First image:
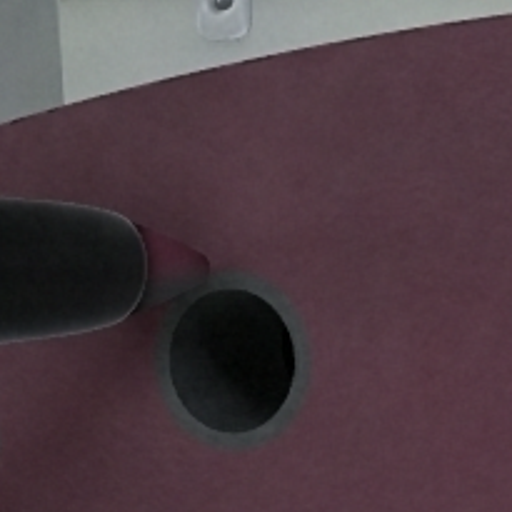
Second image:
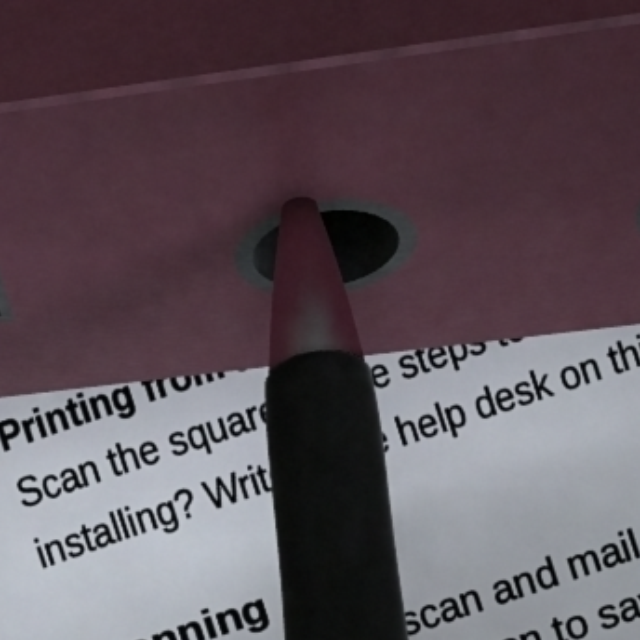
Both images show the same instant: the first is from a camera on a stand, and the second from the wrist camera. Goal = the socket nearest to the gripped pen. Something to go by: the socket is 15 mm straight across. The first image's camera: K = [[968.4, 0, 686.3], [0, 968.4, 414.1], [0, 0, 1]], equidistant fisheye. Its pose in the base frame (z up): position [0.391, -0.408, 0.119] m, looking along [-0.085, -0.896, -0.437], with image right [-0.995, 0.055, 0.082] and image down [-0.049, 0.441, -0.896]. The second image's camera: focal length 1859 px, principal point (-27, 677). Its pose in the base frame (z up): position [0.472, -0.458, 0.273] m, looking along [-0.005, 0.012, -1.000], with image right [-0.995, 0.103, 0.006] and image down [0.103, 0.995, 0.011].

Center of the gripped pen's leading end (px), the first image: (196, 268)
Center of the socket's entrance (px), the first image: (229, 361)
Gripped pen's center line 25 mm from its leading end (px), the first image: (59, 269)
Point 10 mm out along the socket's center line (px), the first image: (184, 368)
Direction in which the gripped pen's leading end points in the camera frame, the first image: [-0.02, -0.14, 0.99]
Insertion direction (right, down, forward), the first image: [-0.01, -0.12, 0.99]
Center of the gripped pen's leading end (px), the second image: (299, 206)
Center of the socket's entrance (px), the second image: (325, 250)
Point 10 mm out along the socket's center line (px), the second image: (334, 336)
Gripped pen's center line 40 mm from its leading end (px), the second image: (339, 586)
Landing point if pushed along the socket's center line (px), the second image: (298, 200)
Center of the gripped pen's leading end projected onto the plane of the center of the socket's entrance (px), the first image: (198, 268)
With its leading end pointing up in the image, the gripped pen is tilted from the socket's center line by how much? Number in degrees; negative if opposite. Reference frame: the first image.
1
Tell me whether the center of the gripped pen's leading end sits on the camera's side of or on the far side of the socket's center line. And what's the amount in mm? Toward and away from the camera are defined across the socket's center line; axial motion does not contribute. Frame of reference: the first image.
Far side, 3.4 mm
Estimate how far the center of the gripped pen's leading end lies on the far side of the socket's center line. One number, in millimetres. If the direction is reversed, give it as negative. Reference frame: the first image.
3.4
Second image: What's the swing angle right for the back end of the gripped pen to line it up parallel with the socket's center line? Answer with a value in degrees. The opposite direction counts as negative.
0
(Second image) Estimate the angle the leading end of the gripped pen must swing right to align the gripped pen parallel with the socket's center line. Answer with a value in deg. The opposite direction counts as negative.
0
